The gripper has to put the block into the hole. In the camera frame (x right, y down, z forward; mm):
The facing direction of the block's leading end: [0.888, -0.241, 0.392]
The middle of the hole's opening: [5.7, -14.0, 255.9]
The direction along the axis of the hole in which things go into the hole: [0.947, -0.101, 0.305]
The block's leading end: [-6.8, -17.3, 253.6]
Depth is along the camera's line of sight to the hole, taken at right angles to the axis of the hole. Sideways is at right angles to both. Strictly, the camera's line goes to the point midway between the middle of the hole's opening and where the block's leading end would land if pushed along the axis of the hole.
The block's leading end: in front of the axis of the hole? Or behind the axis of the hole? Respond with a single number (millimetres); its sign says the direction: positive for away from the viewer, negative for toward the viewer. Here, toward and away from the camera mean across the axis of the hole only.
2

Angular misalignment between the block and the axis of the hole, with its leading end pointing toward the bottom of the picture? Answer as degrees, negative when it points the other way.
-8

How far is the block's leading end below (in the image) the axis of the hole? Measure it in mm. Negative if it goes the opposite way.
-5

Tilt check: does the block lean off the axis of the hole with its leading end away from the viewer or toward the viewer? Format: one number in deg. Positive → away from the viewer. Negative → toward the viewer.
6
